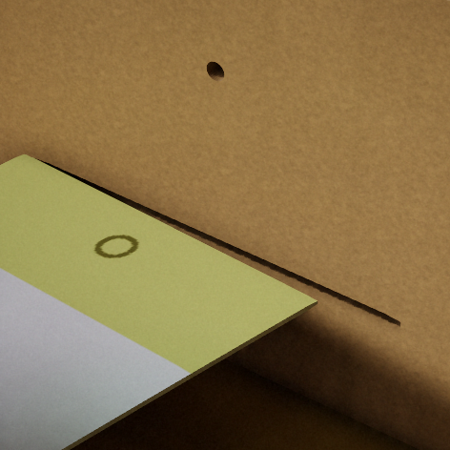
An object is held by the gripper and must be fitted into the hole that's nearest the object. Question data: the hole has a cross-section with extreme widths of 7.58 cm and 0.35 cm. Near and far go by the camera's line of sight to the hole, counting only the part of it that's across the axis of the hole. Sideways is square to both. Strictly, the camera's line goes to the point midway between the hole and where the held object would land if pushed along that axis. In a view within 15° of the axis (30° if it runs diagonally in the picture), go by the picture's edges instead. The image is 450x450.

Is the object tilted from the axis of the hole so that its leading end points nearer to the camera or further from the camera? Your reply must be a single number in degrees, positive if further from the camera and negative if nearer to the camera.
-10

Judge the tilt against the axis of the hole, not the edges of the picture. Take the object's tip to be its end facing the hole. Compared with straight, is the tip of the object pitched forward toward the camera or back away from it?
The tip is pitched forward toward the camera.

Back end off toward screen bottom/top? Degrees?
Toward screen top, 8°

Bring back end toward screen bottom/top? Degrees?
Toward screen bottom, 8°

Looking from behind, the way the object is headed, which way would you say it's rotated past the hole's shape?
Counterclockwise.

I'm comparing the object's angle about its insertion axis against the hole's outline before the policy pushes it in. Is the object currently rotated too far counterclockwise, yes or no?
Yes.

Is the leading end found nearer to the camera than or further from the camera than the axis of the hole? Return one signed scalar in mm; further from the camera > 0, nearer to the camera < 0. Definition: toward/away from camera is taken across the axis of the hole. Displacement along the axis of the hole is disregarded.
-5.4

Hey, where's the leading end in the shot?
(163, 224)

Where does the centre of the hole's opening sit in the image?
(210, 244)

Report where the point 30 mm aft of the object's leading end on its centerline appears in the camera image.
(18, 305)

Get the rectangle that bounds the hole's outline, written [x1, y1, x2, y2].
[33, 156, 400, 337]

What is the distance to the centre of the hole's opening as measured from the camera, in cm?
43.9 cm

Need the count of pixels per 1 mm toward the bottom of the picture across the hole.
5.9

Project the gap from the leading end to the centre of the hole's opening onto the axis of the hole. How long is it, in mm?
10.0 mm

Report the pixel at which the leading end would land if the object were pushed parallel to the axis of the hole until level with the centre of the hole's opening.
(199, 196)
